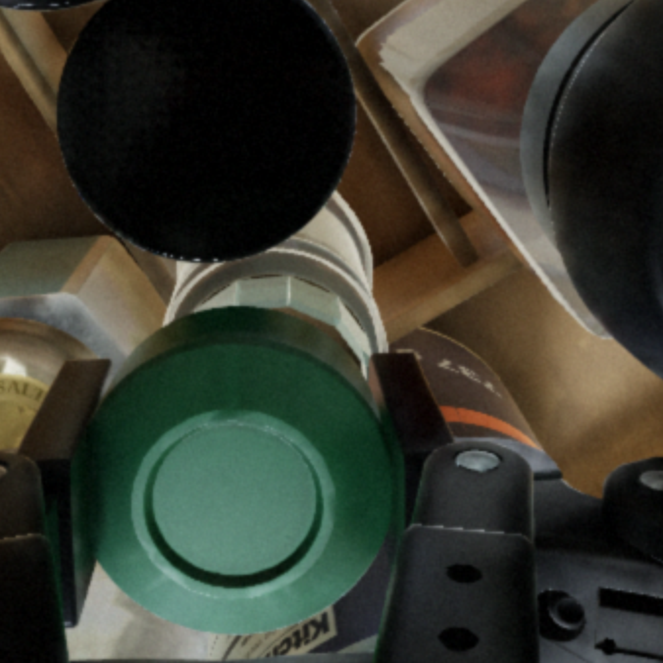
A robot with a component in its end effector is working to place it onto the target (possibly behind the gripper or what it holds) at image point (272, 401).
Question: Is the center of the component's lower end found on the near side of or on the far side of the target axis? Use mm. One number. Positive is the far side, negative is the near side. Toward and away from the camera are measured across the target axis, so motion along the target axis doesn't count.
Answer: -2.8
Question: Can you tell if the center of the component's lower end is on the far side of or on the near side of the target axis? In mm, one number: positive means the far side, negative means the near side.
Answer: -2.8
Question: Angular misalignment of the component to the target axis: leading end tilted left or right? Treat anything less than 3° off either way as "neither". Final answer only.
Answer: neither
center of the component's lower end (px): (240, 440)
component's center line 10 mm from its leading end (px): (236, 473)
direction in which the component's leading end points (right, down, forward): [-0.02, -0.18, 0.98]
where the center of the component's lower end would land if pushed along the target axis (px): (243, 384)
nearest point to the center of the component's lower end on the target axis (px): (273, 459)
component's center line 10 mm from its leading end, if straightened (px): (238, 473)
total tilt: 1°
